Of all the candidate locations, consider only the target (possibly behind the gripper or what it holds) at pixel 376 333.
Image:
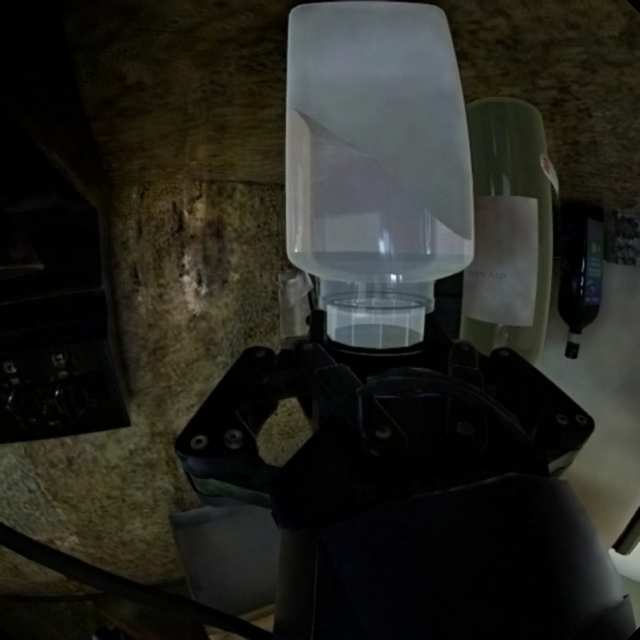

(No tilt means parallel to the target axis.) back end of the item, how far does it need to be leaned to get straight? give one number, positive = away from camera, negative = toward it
+4.5°
